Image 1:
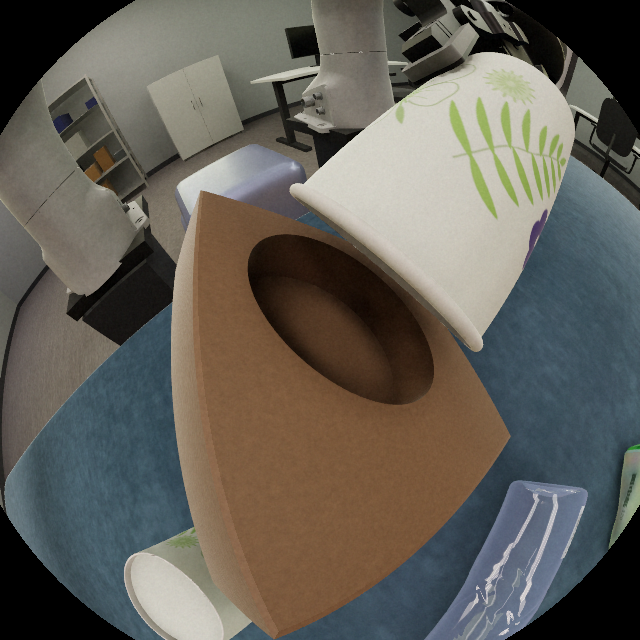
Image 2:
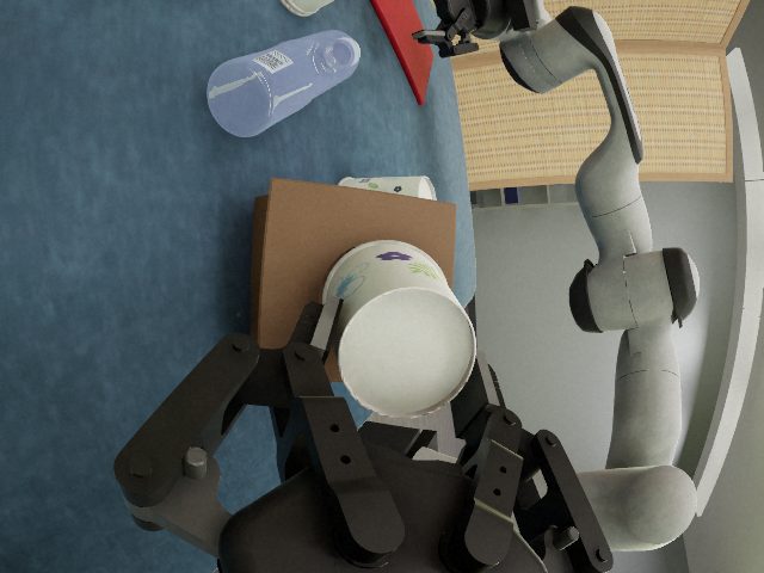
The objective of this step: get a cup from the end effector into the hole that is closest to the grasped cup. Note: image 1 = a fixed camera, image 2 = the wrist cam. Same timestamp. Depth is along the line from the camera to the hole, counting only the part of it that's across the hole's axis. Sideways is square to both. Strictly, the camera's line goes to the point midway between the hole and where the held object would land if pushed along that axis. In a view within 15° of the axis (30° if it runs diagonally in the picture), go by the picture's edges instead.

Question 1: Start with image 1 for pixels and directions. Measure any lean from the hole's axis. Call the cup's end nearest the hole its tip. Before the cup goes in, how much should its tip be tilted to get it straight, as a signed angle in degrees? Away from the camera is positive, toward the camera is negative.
+17°
